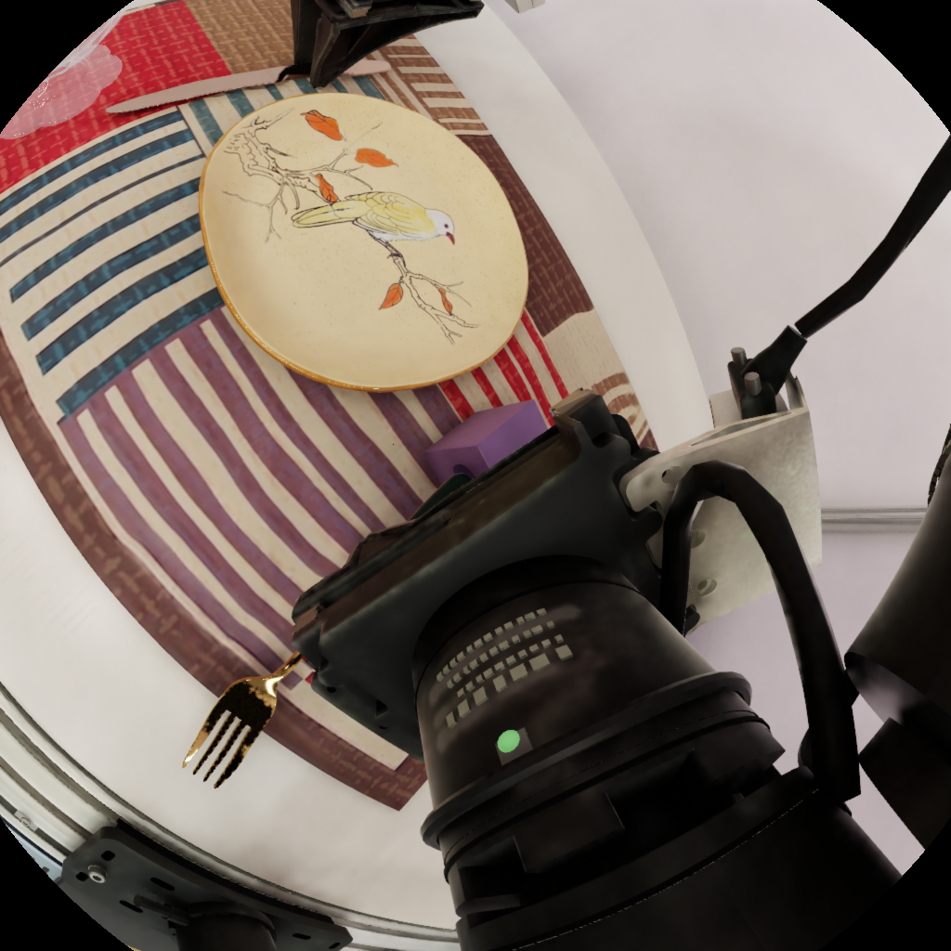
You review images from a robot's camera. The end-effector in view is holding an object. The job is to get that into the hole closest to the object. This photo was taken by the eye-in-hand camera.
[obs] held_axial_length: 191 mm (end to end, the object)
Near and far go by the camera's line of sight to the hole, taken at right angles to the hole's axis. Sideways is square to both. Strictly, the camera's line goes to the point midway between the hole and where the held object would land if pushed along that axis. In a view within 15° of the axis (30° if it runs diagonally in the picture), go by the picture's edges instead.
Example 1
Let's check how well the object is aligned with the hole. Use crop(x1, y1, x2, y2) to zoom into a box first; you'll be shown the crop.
crop(440, 430, 540, 530)
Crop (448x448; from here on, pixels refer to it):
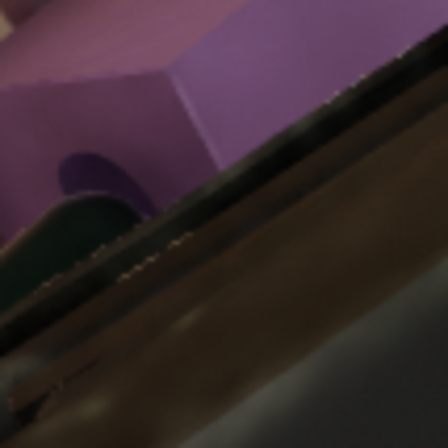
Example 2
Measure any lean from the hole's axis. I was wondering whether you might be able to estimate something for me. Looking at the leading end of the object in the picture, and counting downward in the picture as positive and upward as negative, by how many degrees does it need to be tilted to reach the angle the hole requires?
+5°
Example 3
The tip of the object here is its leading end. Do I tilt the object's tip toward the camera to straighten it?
No.
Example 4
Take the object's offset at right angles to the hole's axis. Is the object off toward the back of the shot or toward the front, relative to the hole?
Toward the front
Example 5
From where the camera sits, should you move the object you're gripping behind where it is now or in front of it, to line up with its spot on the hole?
Behind
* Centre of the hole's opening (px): [122, 228]
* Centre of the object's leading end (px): [135, 215]
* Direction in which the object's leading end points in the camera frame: [0.61, -0.64, 0.46]
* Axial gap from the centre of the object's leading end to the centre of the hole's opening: 0.0016 m
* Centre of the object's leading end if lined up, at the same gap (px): [113, 235]
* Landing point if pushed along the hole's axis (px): [144, 207]
